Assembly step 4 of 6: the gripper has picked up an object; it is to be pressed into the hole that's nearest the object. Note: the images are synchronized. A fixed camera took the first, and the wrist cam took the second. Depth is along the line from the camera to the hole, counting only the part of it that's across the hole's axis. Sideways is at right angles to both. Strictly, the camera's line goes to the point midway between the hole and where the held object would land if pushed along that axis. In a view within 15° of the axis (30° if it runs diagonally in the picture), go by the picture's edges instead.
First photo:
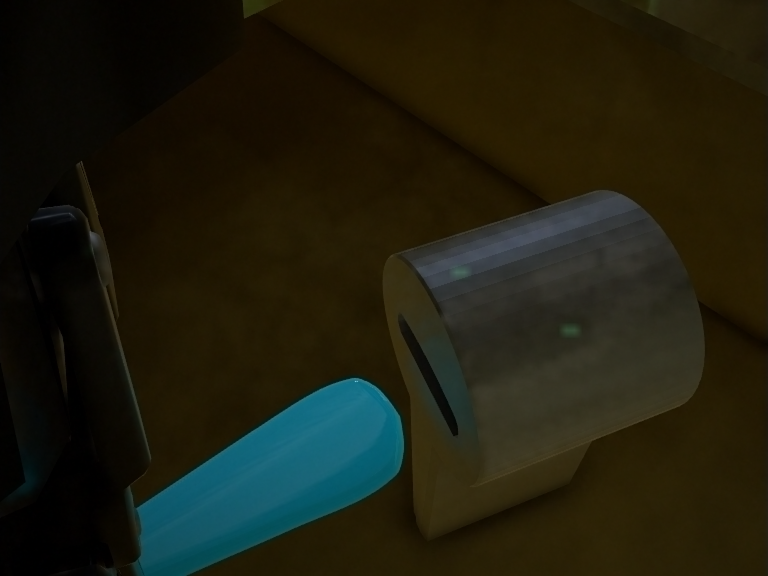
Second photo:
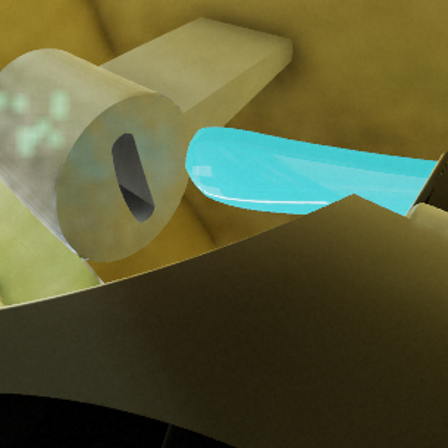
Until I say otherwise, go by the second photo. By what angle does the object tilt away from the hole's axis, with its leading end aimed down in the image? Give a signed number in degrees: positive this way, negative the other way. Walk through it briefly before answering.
Leading end at [188, 163]
50 mm back along its center line: [384, 189]
If it were straight, that would be at [370, 239]
The difference has a component of 56.0 px up in the image
At about 4.28 px/mm, that's 56.0 / 4.28 = 13.1 mm
Its back end leans asin(13.1 / 50) = 15° that way, so its leading end points down in the image
Answer: 15

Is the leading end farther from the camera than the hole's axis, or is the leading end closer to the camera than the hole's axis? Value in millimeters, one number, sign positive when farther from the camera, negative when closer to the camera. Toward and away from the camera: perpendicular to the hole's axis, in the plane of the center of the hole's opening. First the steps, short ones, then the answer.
The second photo: leading end at [188, 163], hole at [133, 182]
The first photo: leading end at [395, 411], hole at [426, 370]
Let g be the gap along the axis, d the offset away from the second photo's camera, and s the offset downward in the second photo
s ≈ -11.5 mm
In the second photo it looks 9.9 mm out along the axis: 0.77 g + 0.64 d + 0.05 s = 9.9
In the first photo it looks 8.8 mm out along the axis: 0.97 g + 0.21 d - 0.11 s = 8.8
Solving: g = 5.7 mm, d = 9.5 mm
Answer: 9.5

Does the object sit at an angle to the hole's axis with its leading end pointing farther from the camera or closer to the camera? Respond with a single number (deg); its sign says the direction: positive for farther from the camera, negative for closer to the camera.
-10

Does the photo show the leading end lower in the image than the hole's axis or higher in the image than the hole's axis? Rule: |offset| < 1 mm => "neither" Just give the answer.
higher
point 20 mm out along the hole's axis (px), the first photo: [328, 405]
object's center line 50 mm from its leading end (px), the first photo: [186, 523]
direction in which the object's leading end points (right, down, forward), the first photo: [0.88, -0.48, -0.04]
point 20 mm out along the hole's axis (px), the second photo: [193, 218]
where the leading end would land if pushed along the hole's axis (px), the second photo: [173, 155]
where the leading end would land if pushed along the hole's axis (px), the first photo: [421, 402]

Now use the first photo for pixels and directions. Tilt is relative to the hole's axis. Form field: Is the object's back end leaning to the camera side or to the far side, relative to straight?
The back end leans 16° to the far side.

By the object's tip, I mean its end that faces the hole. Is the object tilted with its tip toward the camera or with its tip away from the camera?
It's tilted 16° with its tip toward the camera.

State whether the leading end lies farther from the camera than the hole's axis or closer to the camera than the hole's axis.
farther
